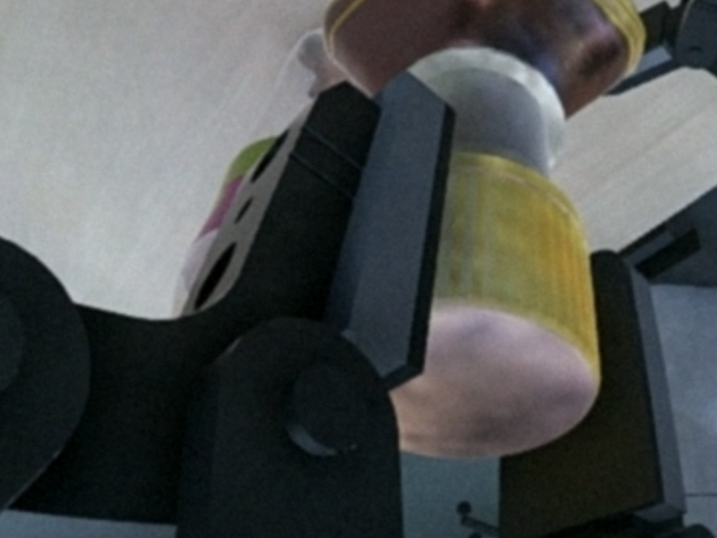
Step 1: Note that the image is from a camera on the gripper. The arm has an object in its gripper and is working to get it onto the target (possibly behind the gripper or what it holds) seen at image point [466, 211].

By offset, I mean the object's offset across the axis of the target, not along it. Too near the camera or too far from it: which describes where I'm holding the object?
Too near the camera.
